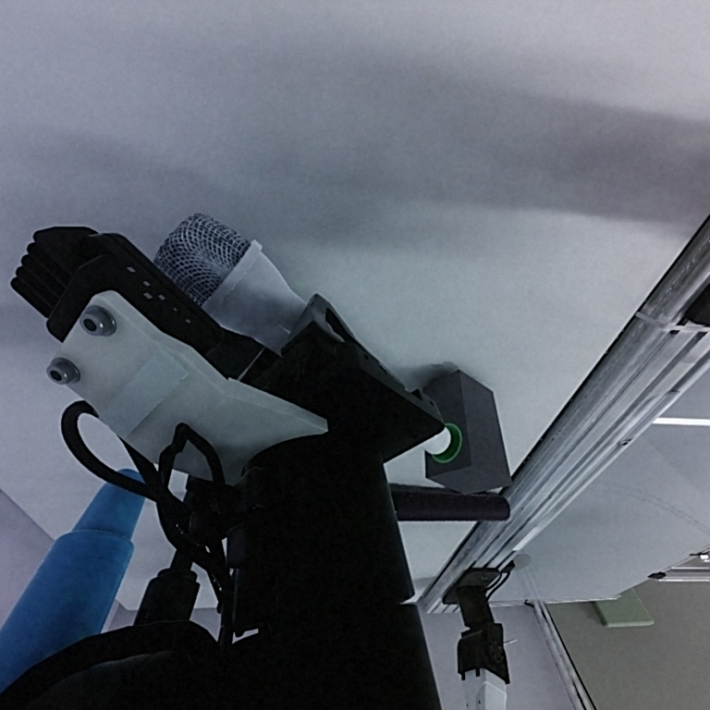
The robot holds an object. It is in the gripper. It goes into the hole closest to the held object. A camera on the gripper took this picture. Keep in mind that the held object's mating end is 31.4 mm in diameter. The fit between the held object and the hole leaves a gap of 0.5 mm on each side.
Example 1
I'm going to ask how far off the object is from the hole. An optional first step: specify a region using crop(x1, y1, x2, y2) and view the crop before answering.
crop(400, 400, 500, 500)
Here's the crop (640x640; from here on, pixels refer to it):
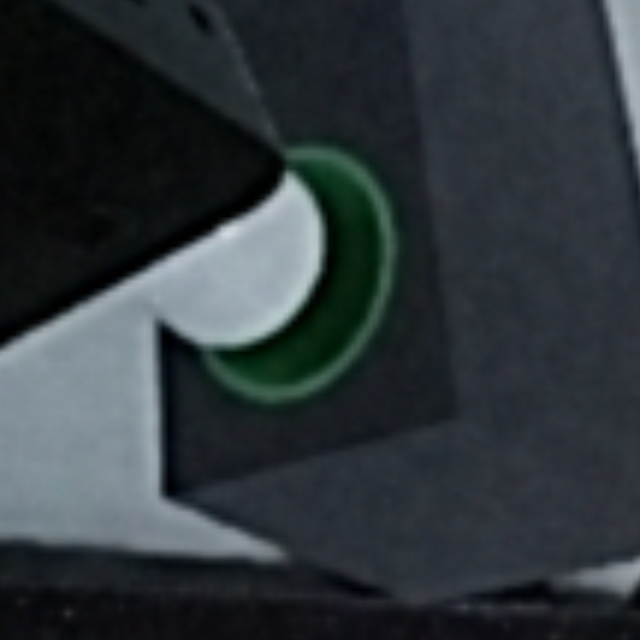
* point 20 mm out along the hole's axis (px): (187, 220)
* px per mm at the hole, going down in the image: 7.2
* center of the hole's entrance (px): (287, 270)
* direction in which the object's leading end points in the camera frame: [0.68, 0.55, 0.48]
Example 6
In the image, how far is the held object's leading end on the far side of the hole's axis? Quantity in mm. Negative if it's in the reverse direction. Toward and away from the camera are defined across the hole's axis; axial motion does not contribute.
-9
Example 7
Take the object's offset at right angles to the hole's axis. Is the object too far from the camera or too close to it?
Too close to the camera, by 9 mm.
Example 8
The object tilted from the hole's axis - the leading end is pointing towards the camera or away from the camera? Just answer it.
away
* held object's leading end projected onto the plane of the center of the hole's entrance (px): (329, 301)
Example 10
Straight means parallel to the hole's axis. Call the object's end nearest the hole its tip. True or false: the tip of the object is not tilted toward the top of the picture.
True
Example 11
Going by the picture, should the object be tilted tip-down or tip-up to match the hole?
tip-up
